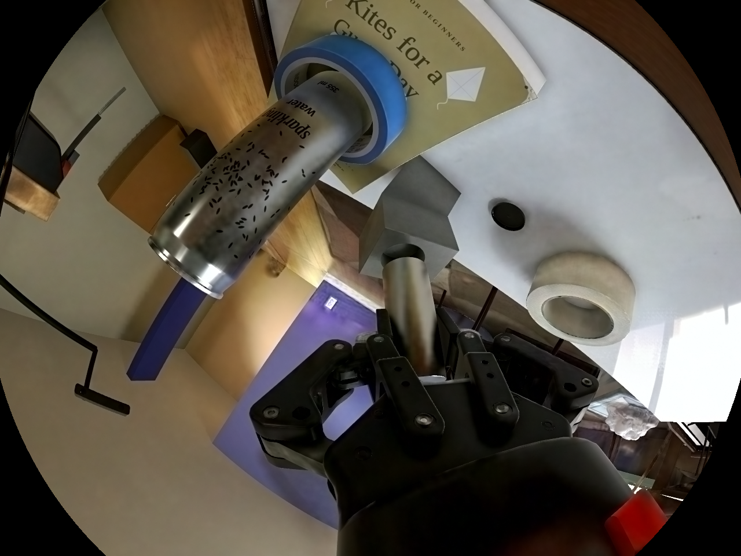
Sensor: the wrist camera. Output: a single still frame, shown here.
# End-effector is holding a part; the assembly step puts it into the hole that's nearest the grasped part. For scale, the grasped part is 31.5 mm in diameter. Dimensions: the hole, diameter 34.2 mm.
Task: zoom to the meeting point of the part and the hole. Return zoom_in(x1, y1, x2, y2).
zoom_in(320, 190, 550, 420)
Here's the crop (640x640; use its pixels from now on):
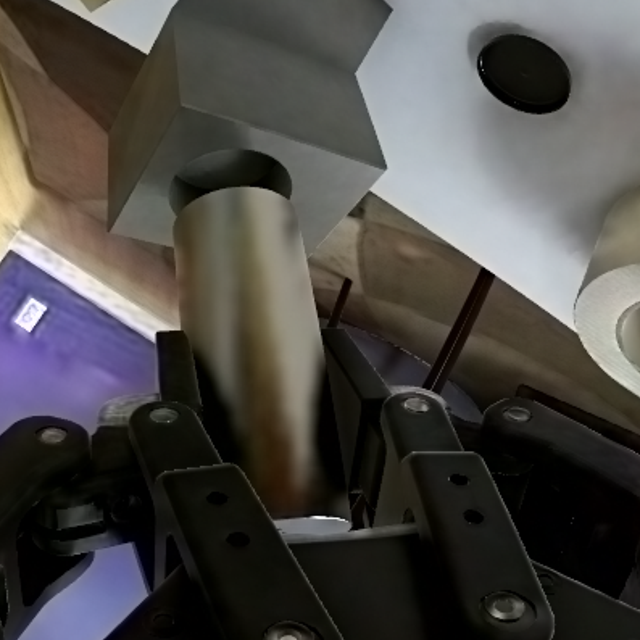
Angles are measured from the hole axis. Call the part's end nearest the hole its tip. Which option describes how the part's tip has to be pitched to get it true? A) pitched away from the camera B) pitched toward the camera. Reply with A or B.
A
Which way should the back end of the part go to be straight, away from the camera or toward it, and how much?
Toward the camera, 3 degrees.
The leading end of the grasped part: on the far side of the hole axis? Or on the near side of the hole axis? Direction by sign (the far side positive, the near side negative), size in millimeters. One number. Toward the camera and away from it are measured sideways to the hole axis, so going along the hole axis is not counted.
-7.2
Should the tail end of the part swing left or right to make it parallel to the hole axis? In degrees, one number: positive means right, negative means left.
-1
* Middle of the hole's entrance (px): [230, 193]
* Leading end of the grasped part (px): [235, 227]
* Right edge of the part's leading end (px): [297, 218]
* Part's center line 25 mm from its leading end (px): [247, 313]
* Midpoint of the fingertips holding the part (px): [249, 365]
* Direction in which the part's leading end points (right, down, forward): [-0.04, -0.81, 0.58]
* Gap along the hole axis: 17.8 mm
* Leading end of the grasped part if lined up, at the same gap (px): [237, 244]
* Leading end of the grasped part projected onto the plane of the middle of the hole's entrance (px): [228, 175]
